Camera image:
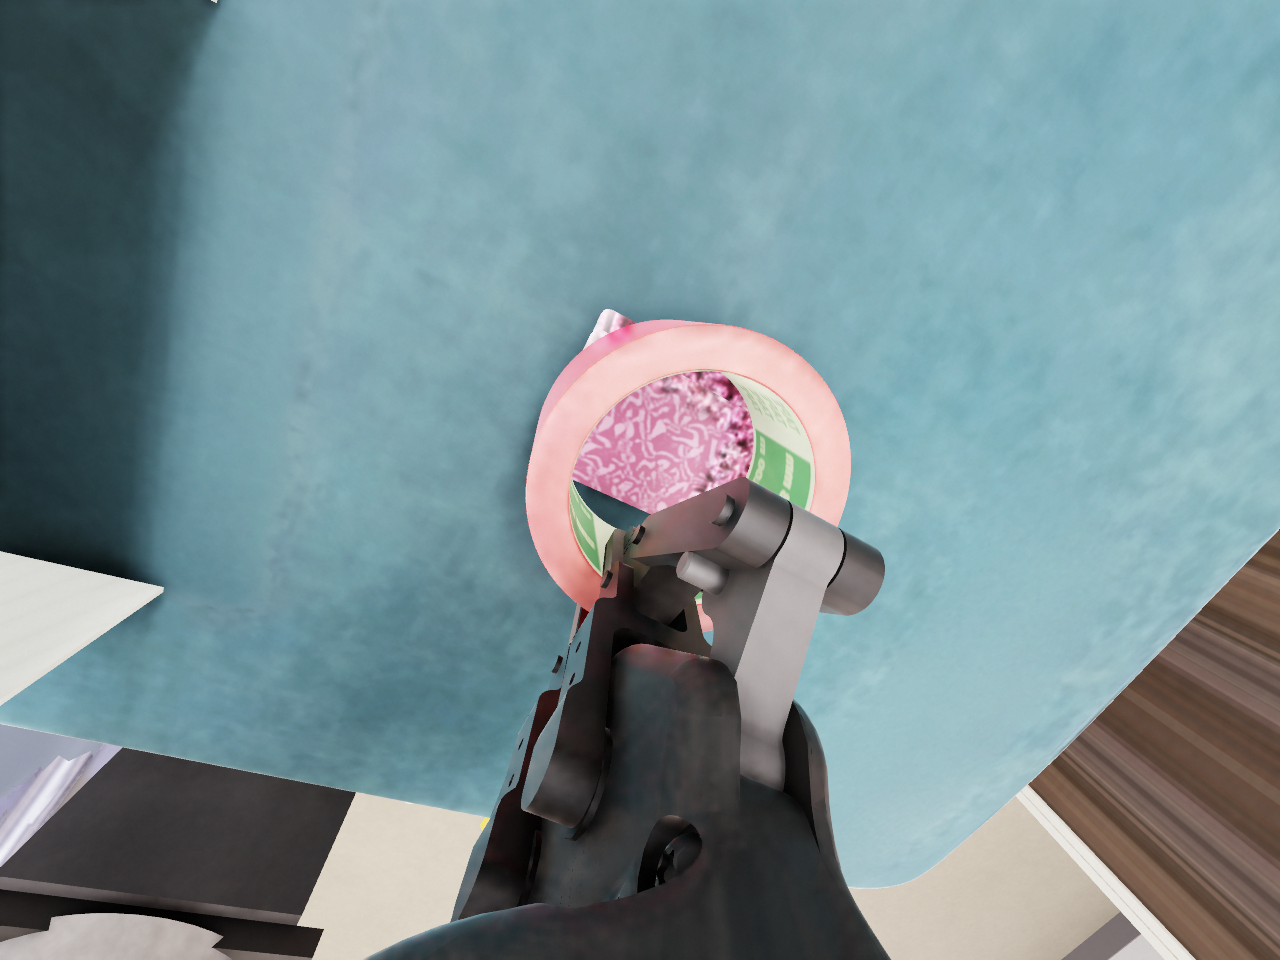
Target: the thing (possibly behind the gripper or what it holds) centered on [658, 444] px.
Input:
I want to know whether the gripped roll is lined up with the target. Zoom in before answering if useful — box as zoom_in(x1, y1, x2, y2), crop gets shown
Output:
zoom_in(420, 310, 840, 730)
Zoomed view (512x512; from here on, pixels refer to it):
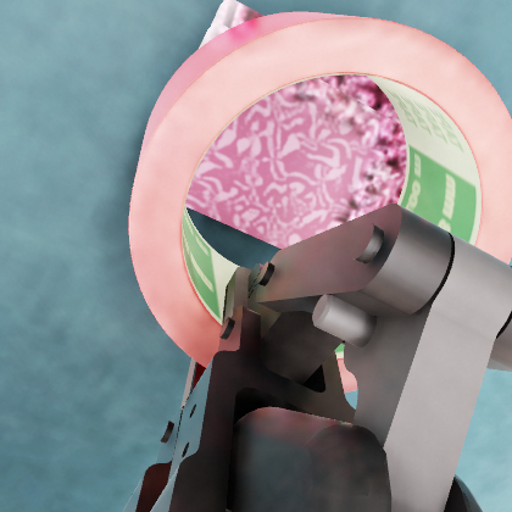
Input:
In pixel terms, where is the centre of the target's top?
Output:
(290, 163)
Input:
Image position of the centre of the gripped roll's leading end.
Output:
(296, 173)
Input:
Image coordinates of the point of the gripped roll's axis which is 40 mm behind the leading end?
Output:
(328, 218)
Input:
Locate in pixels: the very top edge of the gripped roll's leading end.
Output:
(299, 11)
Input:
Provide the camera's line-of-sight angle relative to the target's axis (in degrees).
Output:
19°
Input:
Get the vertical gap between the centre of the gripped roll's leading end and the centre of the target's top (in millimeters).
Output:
3.2 mm
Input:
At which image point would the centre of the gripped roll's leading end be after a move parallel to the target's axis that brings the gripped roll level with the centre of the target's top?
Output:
(294, 170)
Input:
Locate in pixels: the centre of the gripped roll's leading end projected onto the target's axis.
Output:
(292, 166)
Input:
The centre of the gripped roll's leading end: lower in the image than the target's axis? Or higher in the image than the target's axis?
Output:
Lower
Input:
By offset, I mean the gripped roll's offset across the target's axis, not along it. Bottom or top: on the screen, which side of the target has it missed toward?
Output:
bottom
